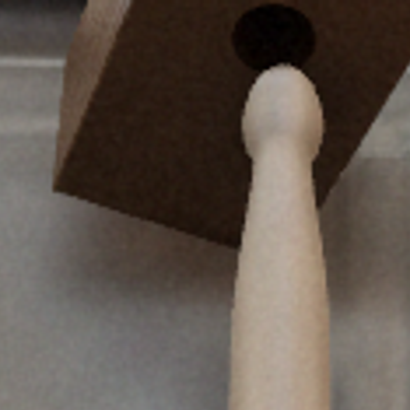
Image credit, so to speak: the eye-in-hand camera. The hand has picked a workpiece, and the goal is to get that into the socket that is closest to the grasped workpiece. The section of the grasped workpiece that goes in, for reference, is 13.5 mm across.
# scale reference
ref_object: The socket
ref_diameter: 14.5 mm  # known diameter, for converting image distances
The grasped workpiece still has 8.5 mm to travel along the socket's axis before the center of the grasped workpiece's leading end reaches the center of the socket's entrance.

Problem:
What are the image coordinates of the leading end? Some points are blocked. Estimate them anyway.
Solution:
(283, 75)

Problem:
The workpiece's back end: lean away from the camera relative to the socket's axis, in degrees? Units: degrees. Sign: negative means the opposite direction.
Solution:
5

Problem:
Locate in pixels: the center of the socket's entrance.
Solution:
(273, 40)

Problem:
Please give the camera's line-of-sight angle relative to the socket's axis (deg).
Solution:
39°

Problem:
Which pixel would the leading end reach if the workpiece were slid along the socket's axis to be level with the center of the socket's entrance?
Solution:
(283, 41)

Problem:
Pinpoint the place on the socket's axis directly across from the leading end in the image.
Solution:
(273, 74)

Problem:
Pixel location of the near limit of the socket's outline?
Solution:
(274, 3)

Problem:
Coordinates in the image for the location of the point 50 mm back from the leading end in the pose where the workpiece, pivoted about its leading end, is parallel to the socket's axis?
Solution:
(281, 298)

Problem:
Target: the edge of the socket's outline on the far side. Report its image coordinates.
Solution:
(273, 74)

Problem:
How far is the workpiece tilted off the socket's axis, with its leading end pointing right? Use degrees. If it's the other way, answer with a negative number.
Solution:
0

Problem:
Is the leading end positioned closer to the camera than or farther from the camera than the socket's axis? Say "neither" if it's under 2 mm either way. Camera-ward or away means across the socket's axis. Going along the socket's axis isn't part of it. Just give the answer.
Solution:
neither
